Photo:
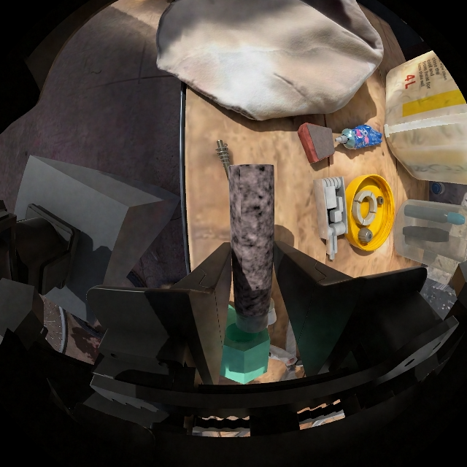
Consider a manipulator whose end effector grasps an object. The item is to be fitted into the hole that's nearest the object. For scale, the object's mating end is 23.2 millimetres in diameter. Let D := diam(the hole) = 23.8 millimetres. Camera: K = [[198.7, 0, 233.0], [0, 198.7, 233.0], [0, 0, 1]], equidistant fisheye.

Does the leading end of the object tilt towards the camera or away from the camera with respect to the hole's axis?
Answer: Away
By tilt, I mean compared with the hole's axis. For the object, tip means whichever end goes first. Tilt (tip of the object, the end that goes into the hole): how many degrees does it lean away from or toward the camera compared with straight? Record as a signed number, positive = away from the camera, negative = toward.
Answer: 6°
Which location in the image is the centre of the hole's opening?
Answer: (242, 331)
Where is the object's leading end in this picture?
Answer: (251, 322)
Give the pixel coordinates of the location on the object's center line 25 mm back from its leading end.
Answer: (252, 293)
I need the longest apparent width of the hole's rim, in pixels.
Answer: 33
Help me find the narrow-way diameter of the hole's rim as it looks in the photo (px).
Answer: 21
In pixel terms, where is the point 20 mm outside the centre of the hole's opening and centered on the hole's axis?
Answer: (241, 308)
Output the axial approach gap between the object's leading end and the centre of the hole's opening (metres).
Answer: 0.008
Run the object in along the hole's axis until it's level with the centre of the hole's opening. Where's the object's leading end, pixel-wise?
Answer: (251, 331)
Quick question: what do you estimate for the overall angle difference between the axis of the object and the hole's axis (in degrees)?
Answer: 6
